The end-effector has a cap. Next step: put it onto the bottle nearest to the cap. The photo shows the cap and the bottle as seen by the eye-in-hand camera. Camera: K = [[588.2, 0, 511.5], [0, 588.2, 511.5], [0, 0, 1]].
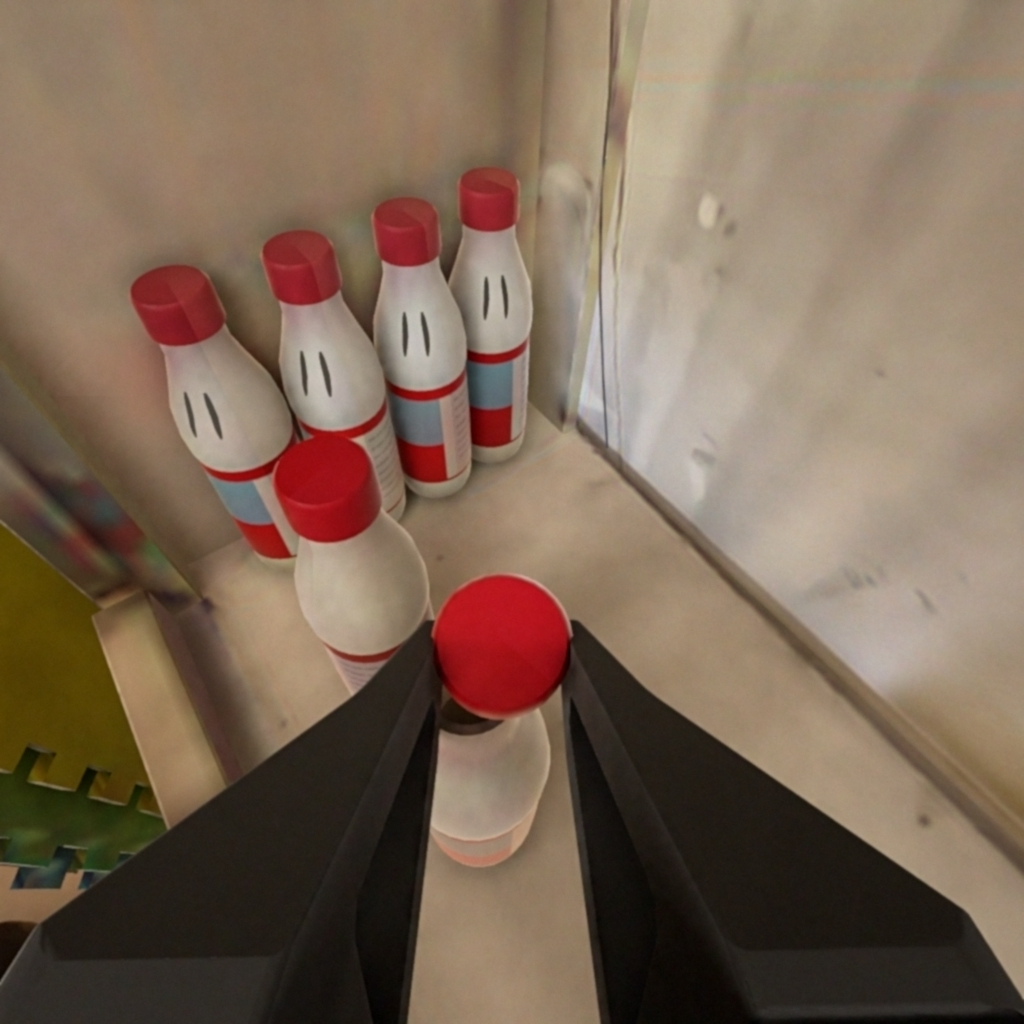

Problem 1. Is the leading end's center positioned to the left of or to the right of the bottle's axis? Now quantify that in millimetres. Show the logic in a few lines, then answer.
Leading end at (501, 651), bottle at (468, 680)
Gap along the axis ≈ 5.2 mm
Pushed straight on, it lands at (501, 661)
Its miss has a component of 33.5 px right
Scale that way ≈ 5.04 px/mm
Offset = 33.5 / 5.04 = 6.6 mm
So: 6.6 mm right
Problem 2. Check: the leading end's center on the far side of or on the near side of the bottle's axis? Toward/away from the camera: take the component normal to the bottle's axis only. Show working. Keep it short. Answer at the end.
Leading end at (501, 651), bottle at (468, 680)
Gap along the axis ≈ 5.2 mm
Pushed straight on, it lands at (501, 661)
Its miss has a component of 17.6 px to the far side
Scale that way ≈ 4.87 px/mm
Offset = 17.6 / 4.87 = 3.6 mm
So: Far side
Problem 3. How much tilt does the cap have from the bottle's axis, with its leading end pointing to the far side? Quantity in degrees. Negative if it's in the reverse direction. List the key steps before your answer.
Leading end at (501, 651)
10 mm back along its center line: (502, 643)
If it were straight, that would be at (502, 629)
The difference has a component of 13.6 px to the near side
At about 5.23 px/mm, that's 13.6 / 5.23 = 2.6 mm
Its top leans asin(2.6 / 10) = 15° that way, so its leading end points to the far side
So: 15
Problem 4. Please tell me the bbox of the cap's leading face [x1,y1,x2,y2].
[437, 587, 566, 719]
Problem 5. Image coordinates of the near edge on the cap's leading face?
(504, 719)
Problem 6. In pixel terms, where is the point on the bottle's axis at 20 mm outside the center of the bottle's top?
(464, 638)
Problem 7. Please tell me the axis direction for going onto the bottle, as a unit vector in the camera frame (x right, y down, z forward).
[-0.03, 0.59, 0.81]
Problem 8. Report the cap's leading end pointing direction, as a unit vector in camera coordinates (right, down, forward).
[-0.02, 0.35, 0.94]
